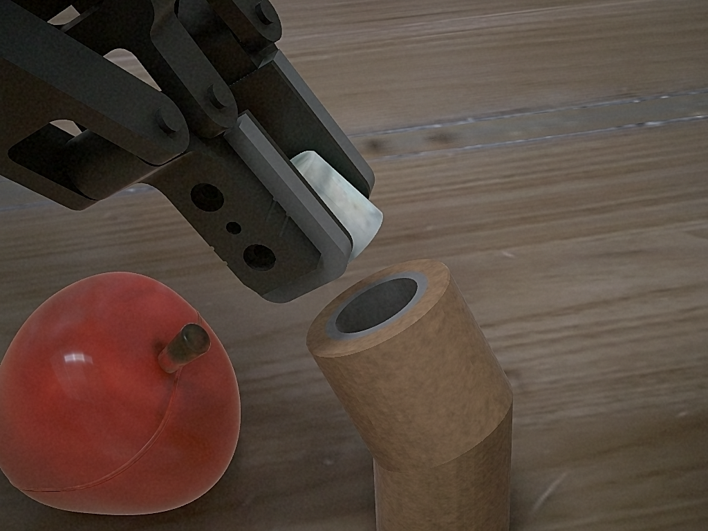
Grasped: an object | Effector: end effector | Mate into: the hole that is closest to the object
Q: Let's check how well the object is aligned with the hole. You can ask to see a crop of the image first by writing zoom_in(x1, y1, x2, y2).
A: zoom_in(240, 180, 450, 390)
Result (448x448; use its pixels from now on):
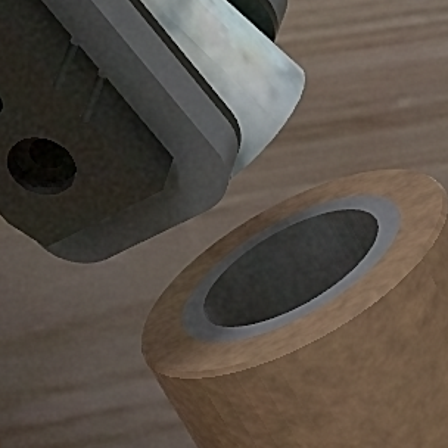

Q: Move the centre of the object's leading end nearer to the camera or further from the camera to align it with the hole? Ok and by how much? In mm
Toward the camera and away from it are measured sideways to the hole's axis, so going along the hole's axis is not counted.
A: 0 mm

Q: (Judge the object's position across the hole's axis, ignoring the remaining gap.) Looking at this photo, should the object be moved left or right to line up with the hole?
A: It should be moved left.

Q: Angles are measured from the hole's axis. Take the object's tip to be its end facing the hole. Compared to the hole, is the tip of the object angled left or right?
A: Right.

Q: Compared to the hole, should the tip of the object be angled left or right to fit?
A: Left.
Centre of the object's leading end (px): x=234, y=135
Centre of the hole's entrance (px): x=290, y=267
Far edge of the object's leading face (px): x=219, y=109
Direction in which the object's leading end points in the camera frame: [0.67, 0.67, 0.33]
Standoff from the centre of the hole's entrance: 15 mm
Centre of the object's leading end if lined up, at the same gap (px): x=219, y=142
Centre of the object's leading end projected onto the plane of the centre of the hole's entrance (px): x=305, y=260
